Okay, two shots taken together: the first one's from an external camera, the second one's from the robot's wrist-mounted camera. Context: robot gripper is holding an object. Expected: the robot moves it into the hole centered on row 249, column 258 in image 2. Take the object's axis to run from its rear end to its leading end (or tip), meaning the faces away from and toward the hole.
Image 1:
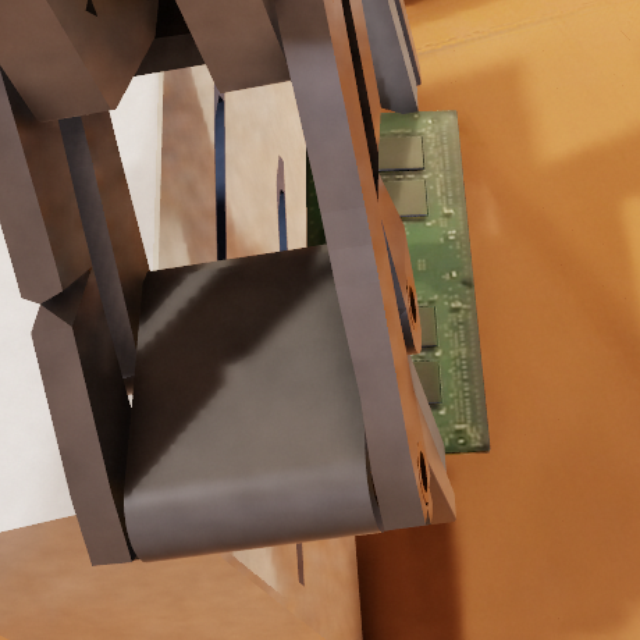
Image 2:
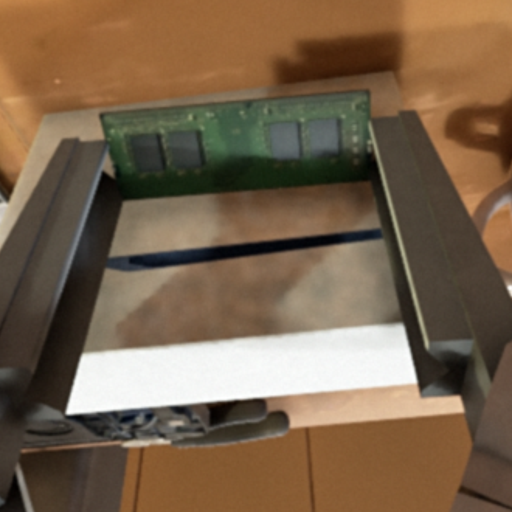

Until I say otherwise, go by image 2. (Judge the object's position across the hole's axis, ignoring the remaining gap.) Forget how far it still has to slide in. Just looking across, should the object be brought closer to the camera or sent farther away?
closer

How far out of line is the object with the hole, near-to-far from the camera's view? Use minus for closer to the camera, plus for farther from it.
+12 mm

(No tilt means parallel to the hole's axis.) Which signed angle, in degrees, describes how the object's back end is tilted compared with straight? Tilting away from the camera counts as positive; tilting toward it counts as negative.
+16°

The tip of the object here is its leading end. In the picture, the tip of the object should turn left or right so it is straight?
right

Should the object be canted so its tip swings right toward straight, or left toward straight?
Right

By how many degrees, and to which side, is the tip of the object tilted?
7° to the left
